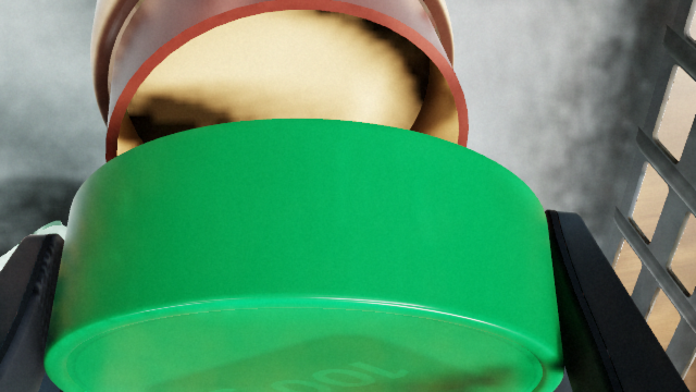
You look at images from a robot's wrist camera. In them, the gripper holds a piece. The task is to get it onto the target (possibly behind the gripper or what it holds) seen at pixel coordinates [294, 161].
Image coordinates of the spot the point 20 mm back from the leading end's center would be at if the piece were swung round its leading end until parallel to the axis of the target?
[332, 367]
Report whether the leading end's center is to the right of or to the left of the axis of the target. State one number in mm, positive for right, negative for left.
0.1
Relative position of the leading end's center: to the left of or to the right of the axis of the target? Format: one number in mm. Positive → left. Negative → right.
-0.1
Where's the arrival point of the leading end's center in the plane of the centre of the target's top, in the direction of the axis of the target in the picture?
[295, 164]
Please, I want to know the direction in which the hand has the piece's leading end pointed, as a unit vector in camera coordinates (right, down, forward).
[0.00, -0.87, 0.49]
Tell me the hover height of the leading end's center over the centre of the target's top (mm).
19.1 mm
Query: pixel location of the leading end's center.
[311, 250]
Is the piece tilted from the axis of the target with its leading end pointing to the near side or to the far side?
Near side
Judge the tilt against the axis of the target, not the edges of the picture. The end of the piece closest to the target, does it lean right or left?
It leans right.
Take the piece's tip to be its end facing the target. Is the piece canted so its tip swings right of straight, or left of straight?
Right
